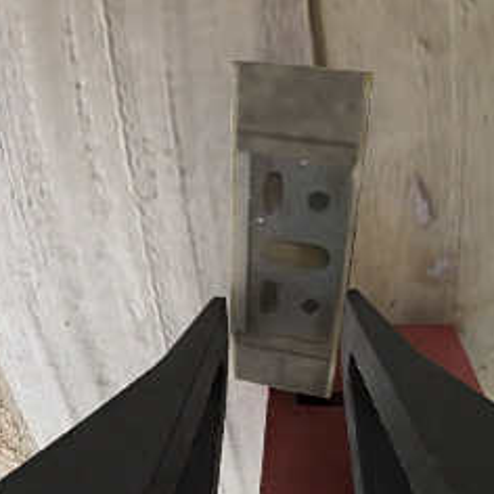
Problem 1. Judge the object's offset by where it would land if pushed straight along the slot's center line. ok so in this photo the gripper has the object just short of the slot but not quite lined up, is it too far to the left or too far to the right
too far to the left
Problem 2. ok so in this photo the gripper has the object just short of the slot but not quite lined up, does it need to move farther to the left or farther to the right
farther to the right
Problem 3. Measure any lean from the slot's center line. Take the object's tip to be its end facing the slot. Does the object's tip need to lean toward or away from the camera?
It needs to lean toward the camera.
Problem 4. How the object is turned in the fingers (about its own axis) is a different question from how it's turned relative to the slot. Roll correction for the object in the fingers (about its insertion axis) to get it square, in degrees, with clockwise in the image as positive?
-14.2°
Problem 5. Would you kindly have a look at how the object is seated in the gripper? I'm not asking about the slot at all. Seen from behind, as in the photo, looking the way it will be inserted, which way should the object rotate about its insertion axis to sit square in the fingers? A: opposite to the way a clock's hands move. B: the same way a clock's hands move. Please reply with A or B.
A
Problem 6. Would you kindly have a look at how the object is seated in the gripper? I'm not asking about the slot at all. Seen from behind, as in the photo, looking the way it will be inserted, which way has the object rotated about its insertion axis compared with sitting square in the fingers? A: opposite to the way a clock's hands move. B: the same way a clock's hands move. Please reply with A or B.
B
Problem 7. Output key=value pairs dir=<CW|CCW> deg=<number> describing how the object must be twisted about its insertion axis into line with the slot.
dir=CCW deg=11.5
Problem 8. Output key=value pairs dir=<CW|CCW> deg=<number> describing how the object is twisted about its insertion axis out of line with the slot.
dir=CW deg=11.5
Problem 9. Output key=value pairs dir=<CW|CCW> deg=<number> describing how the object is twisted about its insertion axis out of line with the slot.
dir=CW deg=11.5
